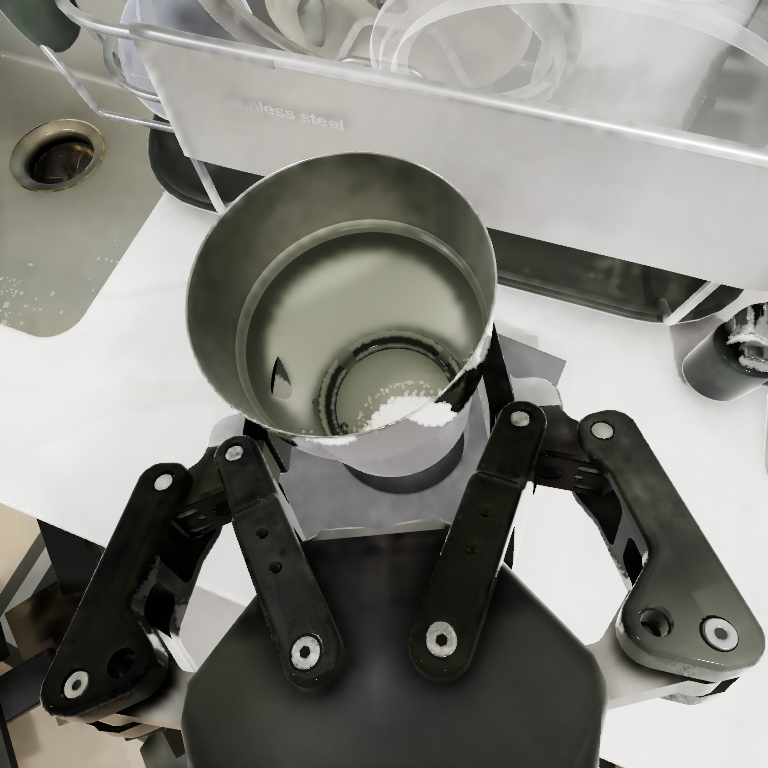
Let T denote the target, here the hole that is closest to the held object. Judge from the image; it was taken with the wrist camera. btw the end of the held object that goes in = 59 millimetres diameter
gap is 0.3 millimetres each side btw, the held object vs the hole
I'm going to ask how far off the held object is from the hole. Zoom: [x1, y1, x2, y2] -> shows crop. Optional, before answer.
[130, 140, 510, 520]
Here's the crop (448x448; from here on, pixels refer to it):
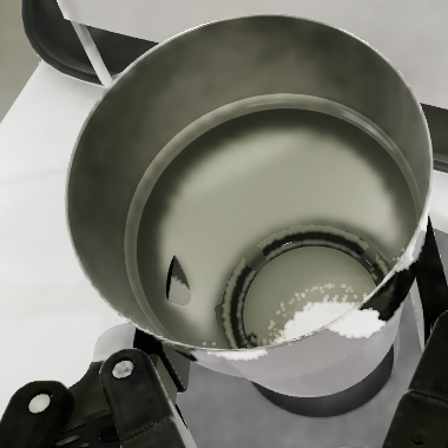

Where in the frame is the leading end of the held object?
(311, 311)

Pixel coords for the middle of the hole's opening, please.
(318, 336)

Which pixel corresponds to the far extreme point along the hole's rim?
(318, 263)

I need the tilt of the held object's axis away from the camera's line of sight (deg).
17 deg

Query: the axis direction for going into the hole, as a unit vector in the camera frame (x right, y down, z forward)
[0.02, 0.38, 0.93]

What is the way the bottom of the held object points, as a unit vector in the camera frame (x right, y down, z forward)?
[0.15, 0.30, 0.94]

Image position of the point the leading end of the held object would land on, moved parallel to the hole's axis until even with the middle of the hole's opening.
(311, 338)

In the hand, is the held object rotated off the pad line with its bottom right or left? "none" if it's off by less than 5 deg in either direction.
none

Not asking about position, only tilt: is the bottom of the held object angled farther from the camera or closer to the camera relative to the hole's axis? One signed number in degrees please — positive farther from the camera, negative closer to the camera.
4

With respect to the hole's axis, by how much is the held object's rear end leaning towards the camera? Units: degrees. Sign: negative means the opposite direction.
4

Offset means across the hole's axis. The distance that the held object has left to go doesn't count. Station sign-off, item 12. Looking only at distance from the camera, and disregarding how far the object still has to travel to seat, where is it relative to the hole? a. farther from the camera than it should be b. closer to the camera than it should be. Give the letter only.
b

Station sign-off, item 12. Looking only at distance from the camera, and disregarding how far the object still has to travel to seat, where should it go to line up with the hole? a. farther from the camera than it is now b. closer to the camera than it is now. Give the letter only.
a

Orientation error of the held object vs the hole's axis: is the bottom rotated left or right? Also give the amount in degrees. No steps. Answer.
right, 7 deg

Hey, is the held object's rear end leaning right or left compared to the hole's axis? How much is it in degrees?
left, 7 deg

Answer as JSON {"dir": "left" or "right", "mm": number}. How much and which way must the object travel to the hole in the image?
{"dir": "right", "mm": 2.5}

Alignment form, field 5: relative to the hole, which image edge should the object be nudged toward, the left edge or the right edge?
Right edge
